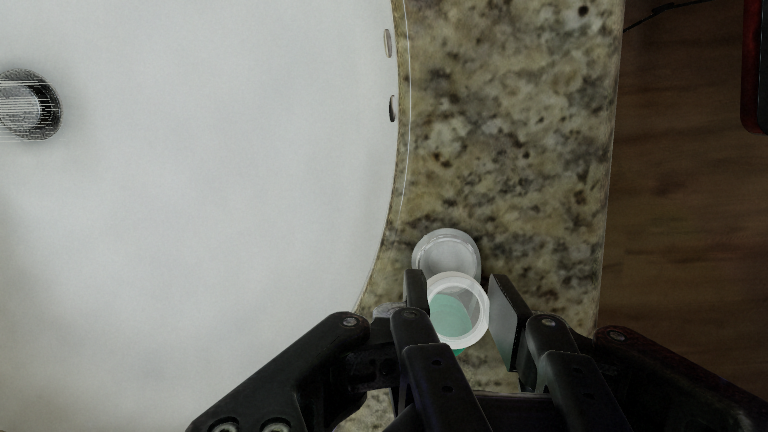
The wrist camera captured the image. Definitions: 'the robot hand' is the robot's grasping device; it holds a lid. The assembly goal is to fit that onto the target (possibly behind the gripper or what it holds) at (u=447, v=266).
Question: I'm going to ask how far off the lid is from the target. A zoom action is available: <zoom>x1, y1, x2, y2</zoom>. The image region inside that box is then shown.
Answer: <zoom>360, 180, 540, 360</zoom>
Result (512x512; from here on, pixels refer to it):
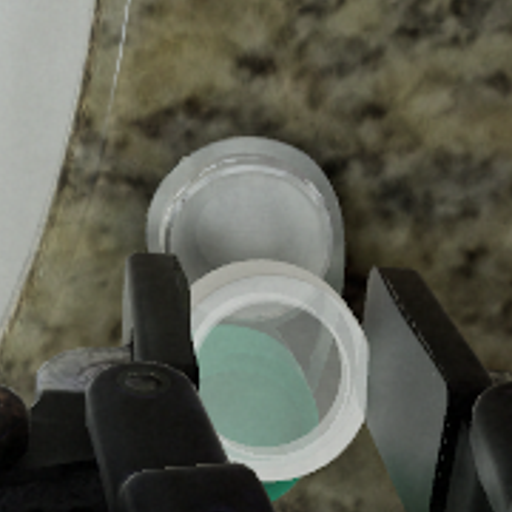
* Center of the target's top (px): (248, 245)
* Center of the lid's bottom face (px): (259, 364)
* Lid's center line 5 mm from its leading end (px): (265, 372)
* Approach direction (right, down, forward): [0.00, -0.28, 0.96]
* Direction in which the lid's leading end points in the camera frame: [0.00, -0.01, 1.00]
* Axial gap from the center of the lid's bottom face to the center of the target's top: 11.7 mm
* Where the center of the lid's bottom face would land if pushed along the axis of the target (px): (248, 328)
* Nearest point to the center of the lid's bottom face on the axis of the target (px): (260, 277)
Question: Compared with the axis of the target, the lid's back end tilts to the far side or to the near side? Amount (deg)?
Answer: Near side, 15°
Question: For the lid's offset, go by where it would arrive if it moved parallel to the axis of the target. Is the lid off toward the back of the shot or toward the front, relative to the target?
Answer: Toward the back
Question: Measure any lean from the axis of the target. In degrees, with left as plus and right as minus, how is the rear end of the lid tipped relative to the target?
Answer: -5°
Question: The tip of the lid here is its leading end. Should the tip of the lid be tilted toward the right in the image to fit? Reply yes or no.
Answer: yes
